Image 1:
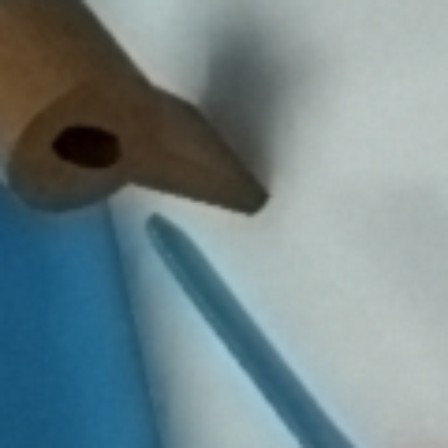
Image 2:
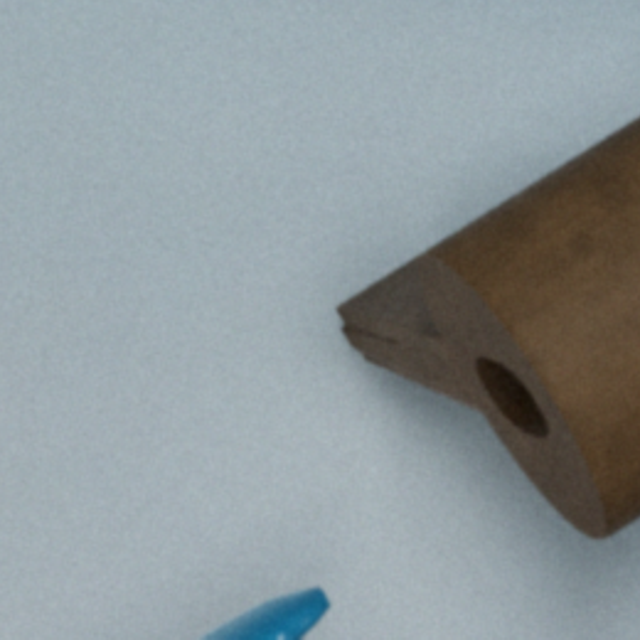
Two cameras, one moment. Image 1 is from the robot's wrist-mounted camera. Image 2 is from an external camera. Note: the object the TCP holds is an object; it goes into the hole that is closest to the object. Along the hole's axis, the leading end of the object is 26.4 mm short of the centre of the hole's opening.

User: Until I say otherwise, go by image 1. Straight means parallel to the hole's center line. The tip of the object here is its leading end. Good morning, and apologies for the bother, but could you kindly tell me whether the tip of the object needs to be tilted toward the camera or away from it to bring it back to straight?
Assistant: Away
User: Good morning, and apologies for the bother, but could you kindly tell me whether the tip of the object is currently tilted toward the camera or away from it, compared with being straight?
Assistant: Toward
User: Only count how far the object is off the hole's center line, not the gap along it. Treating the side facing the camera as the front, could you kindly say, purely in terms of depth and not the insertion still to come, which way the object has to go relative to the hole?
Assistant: Toward the back
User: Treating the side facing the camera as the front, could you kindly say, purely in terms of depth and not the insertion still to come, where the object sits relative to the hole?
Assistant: In front of it
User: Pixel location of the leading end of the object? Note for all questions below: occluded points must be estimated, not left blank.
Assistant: (154, 217)
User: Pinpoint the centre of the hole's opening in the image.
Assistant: (89, 147)
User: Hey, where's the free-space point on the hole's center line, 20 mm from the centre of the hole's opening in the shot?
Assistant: (144, 220)
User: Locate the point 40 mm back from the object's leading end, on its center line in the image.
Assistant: (290, 397)
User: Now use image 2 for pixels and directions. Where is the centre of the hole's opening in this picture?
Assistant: (511, 397)
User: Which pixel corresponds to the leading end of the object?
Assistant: (324, 596)
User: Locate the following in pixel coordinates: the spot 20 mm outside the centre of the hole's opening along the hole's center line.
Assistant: (336, 508)
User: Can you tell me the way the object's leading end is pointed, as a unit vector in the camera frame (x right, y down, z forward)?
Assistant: [0.86, -0.48, 0.16]
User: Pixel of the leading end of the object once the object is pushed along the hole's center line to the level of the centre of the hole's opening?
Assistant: (557, 448)
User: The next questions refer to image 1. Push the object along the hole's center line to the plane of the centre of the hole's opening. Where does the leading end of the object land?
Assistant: (79, 118)
